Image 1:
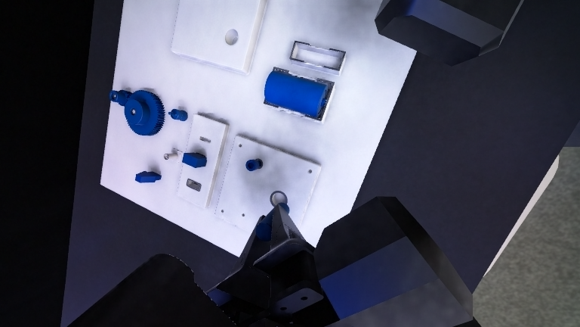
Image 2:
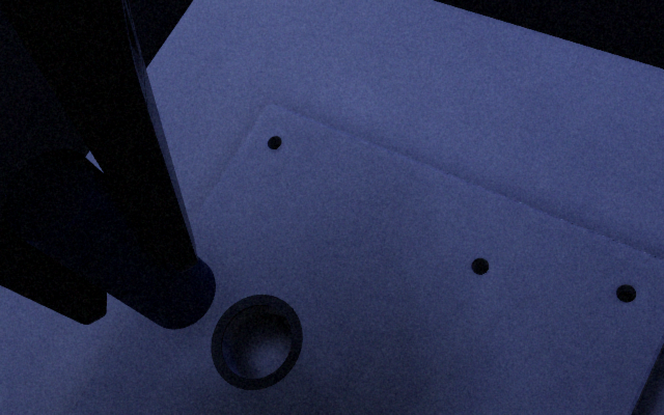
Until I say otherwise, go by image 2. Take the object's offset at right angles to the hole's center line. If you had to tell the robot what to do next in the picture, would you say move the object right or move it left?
I'd say move it right.

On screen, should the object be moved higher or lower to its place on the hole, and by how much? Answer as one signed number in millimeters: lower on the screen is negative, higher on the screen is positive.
-6 mm

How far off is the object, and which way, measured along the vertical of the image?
6 mm toward the top

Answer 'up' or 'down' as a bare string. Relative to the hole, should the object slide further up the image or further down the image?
down
